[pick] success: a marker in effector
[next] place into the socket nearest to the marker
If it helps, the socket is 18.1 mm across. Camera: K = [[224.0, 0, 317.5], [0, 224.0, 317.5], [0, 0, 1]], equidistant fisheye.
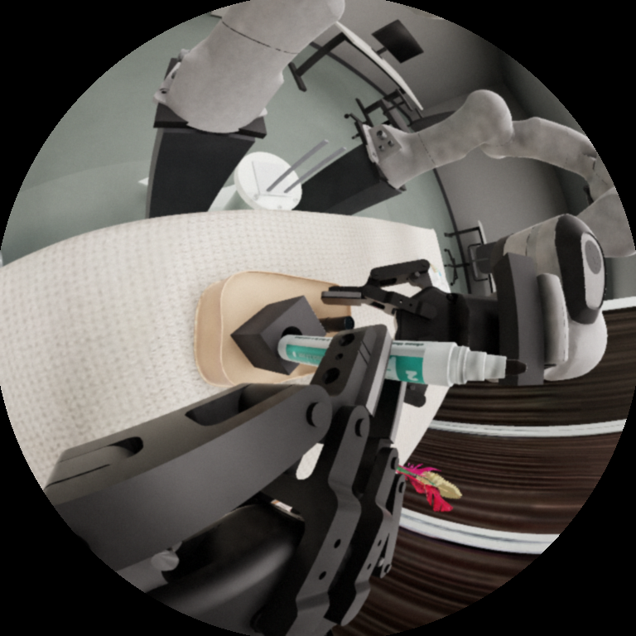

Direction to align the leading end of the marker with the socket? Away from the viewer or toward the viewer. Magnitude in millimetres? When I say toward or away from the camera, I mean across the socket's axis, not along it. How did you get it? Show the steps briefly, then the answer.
Leading end at (288, 347), socket at (292, 339)
Gap along the axis ≈ 0.8 mm
Pushed straight in, it lands at (287, 347)
Its miss has a component of 4.6 px toward the viewer
Scale that way ≈ 1.25 px/mm
Offset = 4.6 / 1.25 = 3.7 mm
Final answer: 3.7 mm away
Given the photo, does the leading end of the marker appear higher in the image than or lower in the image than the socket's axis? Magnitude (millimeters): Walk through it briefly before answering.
Leading end at (288, 347), socket at (292, 339)
Gap along the axis ≈ 0.8 mm
Pushed straight in, it lands at (287, 347)
Its miss has a component of 7.7 px toward the bottom of the picture
Scale that way ≈ 1.51 px/mm
Offset = 7.7 / 1.51 = 5.1 mm
Final answer: 5.1 mm lower
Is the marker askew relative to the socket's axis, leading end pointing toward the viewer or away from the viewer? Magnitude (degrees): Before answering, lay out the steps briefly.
Leading end at (288, 347)
50 mm back along its center line: (346, 354)
If it were straight, that would be at (346, 349)
The difference has a component of 0.7 px toward the viewer
At about 1.36 px/mm, that's 0.7 / 1.36 = 0.5 mm
Its rear end leans asin(0.5 / 50) = 1° that way, so its leading end points away from the viewer
Final answer: 1 degree away
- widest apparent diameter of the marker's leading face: 25 px
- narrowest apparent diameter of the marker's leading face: 21 px
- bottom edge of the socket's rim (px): (292, 353)
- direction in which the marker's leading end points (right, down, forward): [-0.66, 0.03, 0.75]
